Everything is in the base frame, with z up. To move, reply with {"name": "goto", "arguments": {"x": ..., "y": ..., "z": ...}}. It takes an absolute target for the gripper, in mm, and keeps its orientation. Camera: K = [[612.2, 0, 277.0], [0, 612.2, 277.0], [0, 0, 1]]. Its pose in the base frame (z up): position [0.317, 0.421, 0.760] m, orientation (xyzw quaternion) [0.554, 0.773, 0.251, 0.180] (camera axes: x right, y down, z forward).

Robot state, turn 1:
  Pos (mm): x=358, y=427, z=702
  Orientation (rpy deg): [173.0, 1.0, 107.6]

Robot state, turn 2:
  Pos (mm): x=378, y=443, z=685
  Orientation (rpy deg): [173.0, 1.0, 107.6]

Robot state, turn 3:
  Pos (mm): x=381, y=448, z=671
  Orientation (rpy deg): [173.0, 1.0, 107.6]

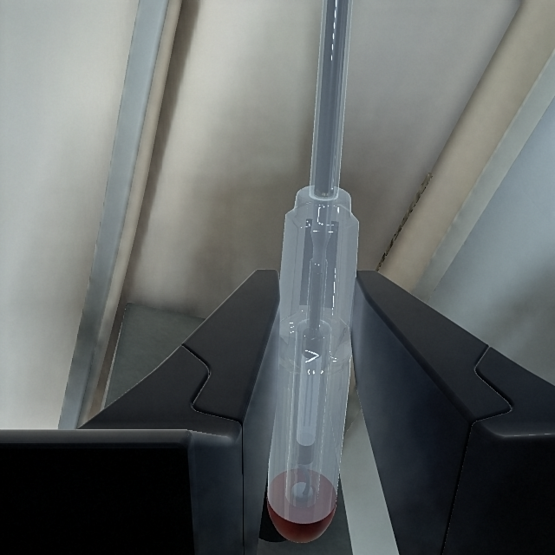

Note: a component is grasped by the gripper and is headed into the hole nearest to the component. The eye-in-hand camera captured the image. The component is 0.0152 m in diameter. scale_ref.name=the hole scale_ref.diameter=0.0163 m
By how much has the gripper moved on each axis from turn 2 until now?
x=3, y=5, z=-14
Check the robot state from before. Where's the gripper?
x=381, y=448, z=671
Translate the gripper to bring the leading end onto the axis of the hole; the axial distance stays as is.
{"name": "goto", "arguments": {"x": 381, "y": 446, "z": 660}}
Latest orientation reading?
[173.0, 1.0, 107.6]
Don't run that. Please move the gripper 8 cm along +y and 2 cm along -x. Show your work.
Now at x=381, y=448, z=671
Move by x=-20, y=80, z=0
x: 381 - 20 = 361
y: 448 + 80 = 528
z: 671 + 0 = 671
Final answer: {"name": "goto", "arguments": {"x": 361, "y": 528, "z": 671}}
